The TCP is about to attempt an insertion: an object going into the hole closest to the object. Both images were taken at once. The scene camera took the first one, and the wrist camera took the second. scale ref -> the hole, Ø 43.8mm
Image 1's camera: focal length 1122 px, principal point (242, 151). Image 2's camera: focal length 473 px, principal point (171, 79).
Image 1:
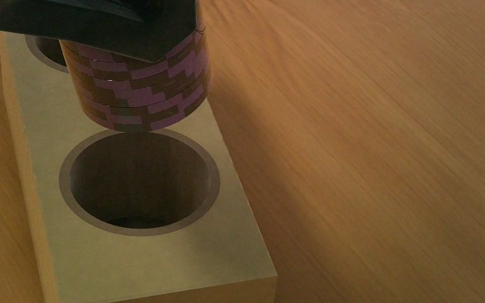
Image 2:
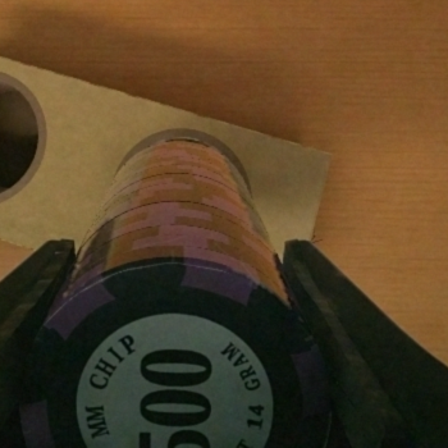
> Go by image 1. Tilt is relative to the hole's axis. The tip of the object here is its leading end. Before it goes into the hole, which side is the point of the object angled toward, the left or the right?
It's angled toward the right.
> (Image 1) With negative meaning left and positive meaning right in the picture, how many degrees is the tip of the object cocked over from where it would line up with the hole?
11°
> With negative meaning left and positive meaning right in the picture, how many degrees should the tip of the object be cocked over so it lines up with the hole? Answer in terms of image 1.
-11°
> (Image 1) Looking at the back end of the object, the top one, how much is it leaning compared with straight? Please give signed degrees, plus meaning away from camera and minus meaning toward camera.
-7°
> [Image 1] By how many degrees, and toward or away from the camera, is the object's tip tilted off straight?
7 degrees, away from the camera.
